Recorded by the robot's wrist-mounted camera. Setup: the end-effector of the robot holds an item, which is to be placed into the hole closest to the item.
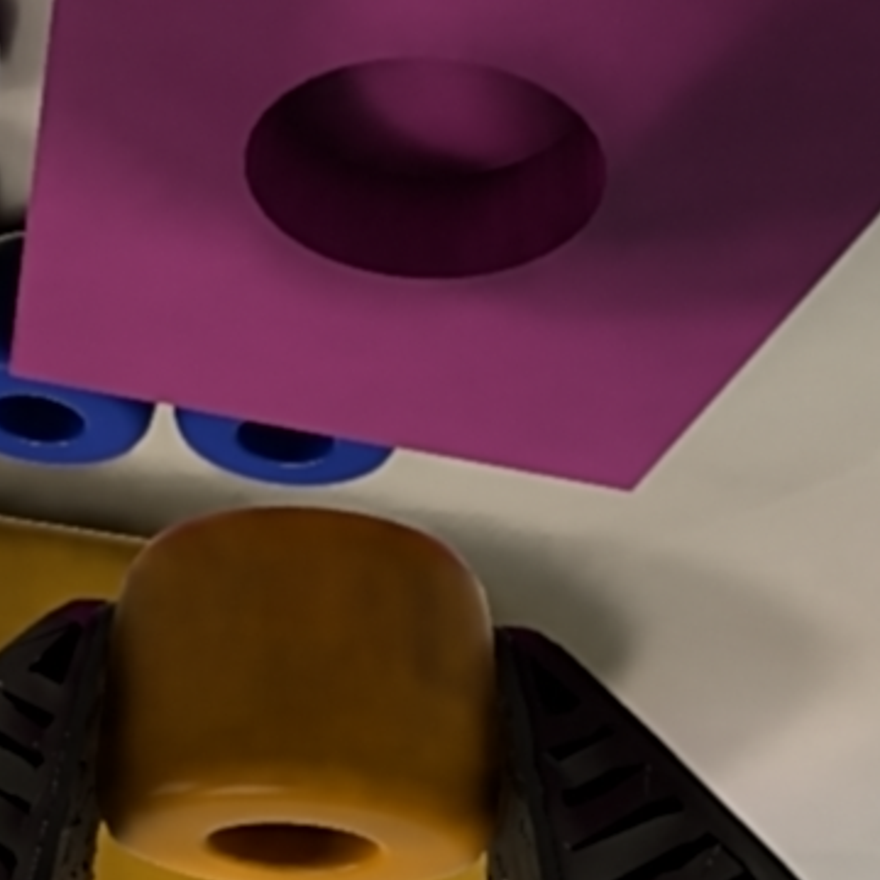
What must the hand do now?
Swing the item's back end 3° to the left, pivoting on its leading end. Move the item 0.007 m to the right and 0.014 m nearer to the camera. Then push it straight in.

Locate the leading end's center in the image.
(304, 574)

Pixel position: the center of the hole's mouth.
(422, 178)

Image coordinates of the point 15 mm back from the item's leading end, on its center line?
(295, 784)

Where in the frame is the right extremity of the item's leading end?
(481, 583)

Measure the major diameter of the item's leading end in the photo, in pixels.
350 px

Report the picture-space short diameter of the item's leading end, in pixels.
145 px

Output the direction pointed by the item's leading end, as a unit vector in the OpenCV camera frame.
[0.06, -0.75, 0.65]

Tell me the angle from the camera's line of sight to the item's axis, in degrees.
67°

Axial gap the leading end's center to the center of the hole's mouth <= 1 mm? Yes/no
No

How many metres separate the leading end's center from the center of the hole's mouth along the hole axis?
0.028 m

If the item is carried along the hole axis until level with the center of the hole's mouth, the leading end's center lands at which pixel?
(331, 266)

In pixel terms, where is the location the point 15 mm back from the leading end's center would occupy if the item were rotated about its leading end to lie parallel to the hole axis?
(285, 783)
